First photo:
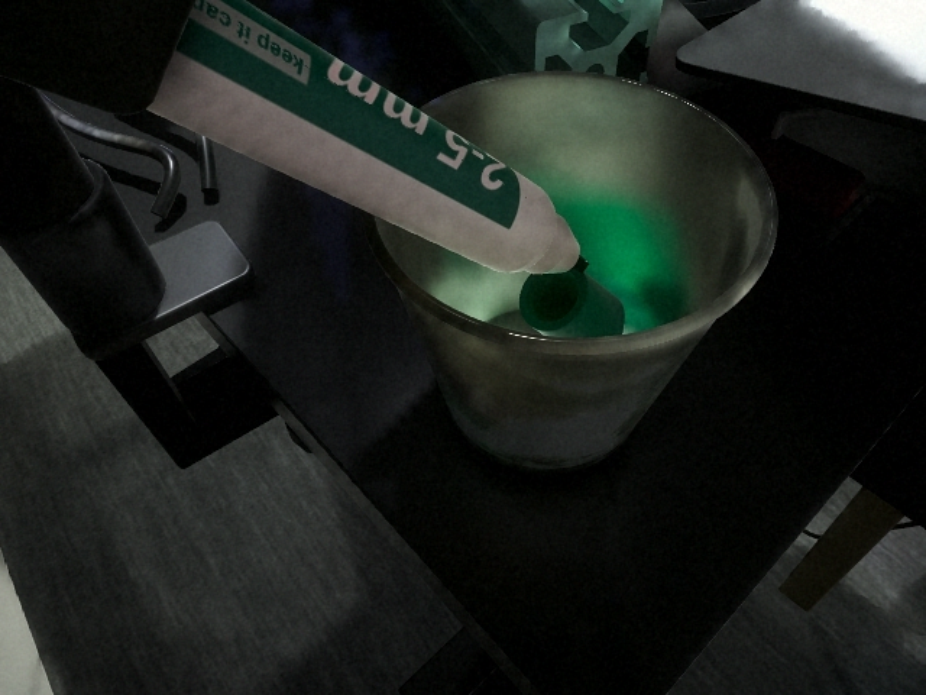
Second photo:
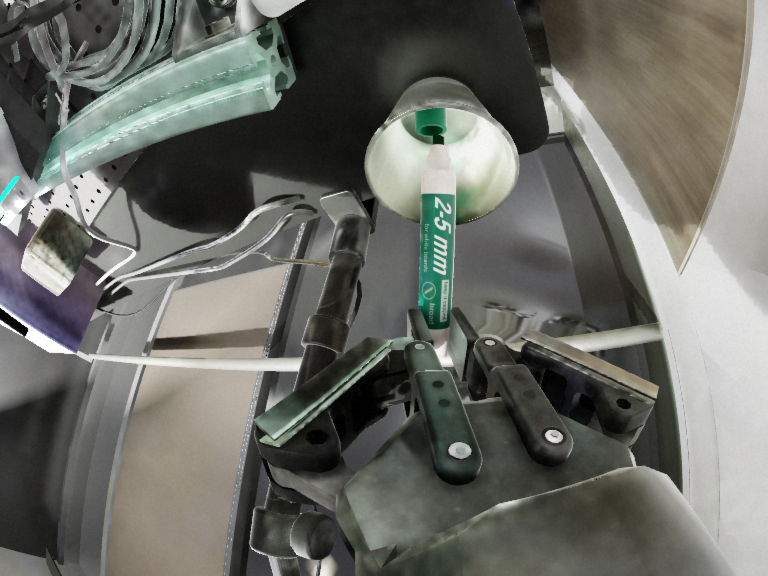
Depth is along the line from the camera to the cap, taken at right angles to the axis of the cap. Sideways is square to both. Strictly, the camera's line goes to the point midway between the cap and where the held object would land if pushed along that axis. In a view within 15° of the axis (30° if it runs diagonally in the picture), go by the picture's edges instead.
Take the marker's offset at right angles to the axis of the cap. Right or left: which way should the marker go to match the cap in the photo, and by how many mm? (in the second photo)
Left, 3 mm
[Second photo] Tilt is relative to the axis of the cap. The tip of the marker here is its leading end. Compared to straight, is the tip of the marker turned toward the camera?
Yes
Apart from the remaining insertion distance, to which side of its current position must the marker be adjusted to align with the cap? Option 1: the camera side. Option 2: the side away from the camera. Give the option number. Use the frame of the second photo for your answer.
2
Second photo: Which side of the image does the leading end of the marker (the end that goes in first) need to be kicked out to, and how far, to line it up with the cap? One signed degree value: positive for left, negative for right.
4°
